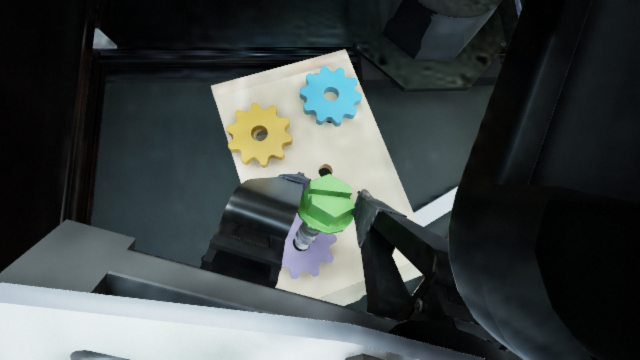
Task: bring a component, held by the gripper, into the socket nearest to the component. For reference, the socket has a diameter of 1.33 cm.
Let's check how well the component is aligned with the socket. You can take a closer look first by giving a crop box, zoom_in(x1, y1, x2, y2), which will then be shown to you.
zoom_in(250, 190, 350, 290)
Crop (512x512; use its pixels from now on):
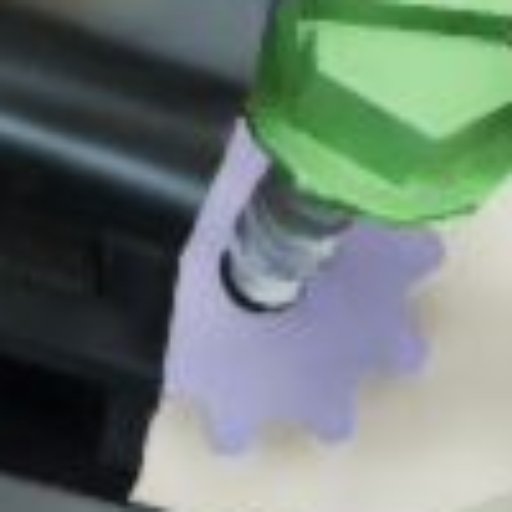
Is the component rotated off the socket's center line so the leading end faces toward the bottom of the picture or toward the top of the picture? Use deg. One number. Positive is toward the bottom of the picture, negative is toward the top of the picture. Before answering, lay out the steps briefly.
Leading end at x=267, y=266
50 mm back along its center line: x=396, y=72
If it were straight, that would be at x=275, y=253
The difference has a component of 186.6 px toward the top of the picture
At about 9.6 px/mm, that's 186.6 / 9.6 = 19.4 mm
Its back end leans asin(19.4 / 50) = 23° that way, so its leading end points toward the bottom of the picture
So: 23
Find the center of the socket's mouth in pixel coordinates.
x=264, y=267
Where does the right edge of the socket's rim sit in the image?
x=310, y=267
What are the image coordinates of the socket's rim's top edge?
x=265, y=221
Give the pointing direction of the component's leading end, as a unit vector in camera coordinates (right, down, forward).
[-0.32, 0.57, 0.75]
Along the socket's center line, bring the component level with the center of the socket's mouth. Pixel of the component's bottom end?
x=264, y=271
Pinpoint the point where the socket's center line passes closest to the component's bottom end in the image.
x=267, y=262
